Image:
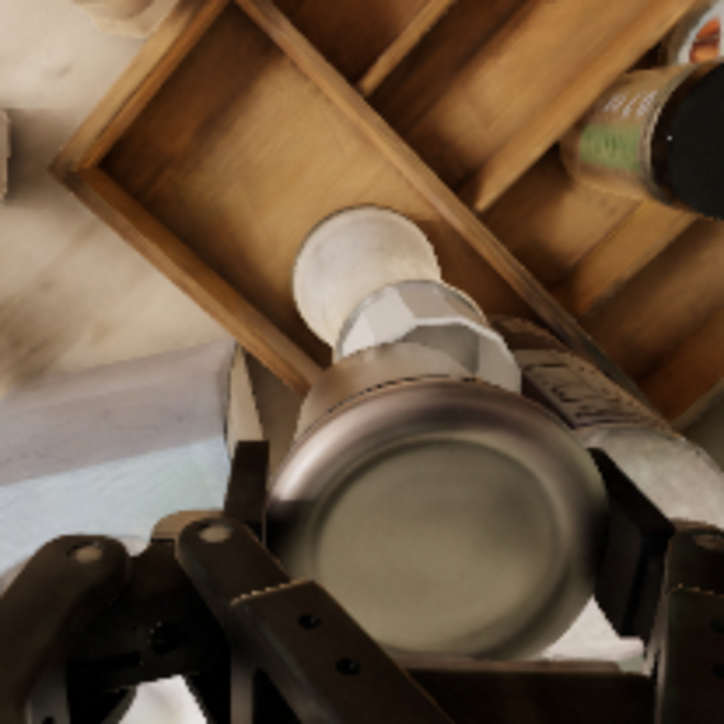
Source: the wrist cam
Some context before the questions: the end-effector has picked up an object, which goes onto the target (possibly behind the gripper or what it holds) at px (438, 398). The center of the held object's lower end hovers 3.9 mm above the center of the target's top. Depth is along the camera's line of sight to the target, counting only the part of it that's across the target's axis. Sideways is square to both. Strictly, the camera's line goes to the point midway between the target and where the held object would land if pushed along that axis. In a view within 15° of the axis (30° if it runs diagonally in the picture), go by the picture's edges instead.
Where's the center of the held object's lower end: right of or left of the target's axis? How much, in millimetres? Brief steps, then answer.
Leading end at [392, 433], target at [438, 398]
Gap along the axis ≈ 3.9 mm
Pushed straight on, it lands at [390, 427]
Its miss has a component of 56.5 px left
Scale that way ≈ 3.92 px/mm
Offset = 56.5 / 3.92 = 14.4 mm
Final answer: Left, 14.4 mm

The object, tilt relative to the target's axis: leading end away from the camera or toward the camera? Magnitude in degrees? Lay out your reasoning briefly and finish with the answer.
Leading end at [392, 433]
50 mm back along its center line: [426, 527]
If it were straight, that would be at [431, 527]
The difference has a component of 2.5 px toward the camera
At about 4.52 px/mm, that's 2.5 / 4.52 = 0.6 mm
Its rear end leans asin(0.6 / 50) = 1° that way, so its leading end points away from the camera
Final answer: Away, 1°

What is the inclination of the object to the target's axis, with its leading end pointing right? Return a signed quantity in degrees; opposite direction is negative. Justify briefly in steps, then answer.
Leading end at [392, 433]
50 mm back along its center line: [426, 527]
If it were straight, that would be at [431, 527]
The difference has a component of 4.1 px left
At about 5.17 px/mm, that's 4.1 / 5.17 = 0.8 mm
Its rear end leans asin(0.8 / 50) = 1° that way, so its leading end points right
Final answer: 1

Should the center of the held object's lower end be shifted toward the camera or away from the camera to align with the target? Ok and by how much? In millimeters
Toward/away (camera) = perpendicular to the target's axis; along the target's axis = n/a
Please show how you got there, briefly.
Leading end at [392, 433], target at [438, 398]
Gap along the axis ≈ 3.9 mm
Pushed straight on, it lands at [390, 427]
Its miss has a component of 4.7 px away from the camera
Scale that way ≈ 3.59 px/mm
Offset = 4.7 / 3.59 = 1.3 mm
Final answer: Toward, 1.3 mm

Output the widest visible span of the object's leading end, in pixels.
192 px

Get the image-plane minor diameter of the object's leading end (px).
175 px

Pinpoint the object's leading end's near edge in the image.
[349, 352]

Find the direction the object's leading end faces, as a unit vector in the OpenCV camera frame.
[0.00, -0.35, 0.94]

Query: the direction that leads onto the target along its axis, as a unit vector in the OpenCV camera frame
[-0.02, -0.36, 0.93]
